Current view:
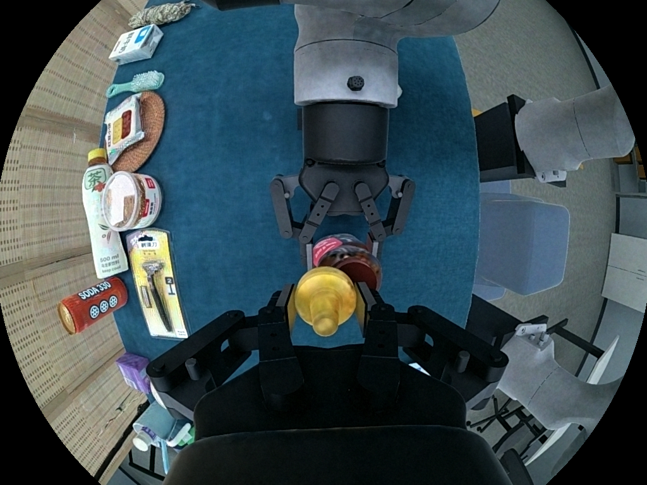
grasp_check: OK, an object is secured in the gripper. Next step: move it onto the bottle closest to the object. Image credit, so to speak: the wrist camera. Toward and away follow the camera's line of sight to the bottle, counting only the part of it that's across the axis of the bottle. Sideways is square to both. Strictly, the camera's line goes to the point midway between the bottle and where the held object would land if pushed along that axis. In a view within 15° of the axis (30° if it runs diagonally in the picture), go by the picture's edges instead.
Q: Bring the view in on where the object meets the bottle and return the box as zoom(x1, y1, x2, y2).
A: zoom(200, 180, 400, 380)
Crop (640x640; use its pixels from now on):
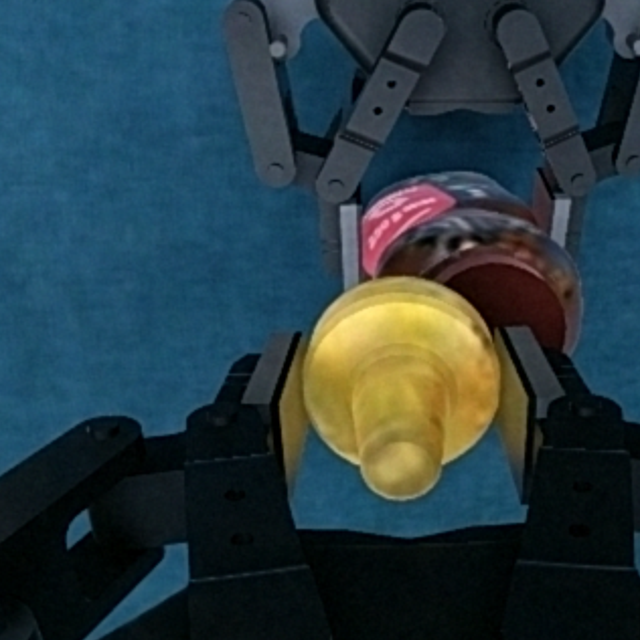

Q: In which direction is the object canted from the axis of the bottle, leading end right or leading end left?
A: Right

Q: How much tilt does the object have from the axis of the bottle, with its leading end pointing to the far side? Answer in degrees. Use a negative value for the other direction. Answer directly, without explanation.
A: 1

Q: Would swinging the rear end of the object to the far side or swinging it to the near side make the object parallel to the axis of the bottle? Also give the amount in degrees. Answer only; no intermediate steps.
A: Far side, 1 deg

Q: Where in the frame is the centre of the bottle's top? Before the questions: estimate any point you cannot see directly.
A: [493, 335]

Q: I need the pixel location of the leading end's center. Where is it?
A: [400, 364]

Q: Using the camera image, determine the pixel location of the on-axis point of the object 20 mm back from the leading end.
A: [401, 400]

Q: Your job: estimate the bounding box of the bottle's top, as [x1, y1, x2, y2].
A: [419, 263, 565, 403]

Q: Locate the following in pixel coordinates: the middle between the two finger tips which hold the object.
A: [401, 381]

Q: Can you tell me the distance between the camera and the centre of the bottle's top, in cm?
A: 17.8 cm

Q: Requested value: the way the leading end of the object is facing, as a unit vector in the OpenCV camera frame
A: [0.00, -0.14, 0.99]

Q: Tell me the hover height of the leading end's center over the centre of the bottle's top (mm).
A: 12.5 mm

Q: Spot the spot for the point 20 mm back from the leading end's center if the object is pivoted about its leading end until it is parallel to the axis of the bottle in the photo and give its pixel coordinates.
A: [407, 401]

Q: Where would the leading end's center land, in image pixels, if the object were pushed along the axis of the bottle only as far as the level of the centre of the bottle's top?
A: [397, 345]
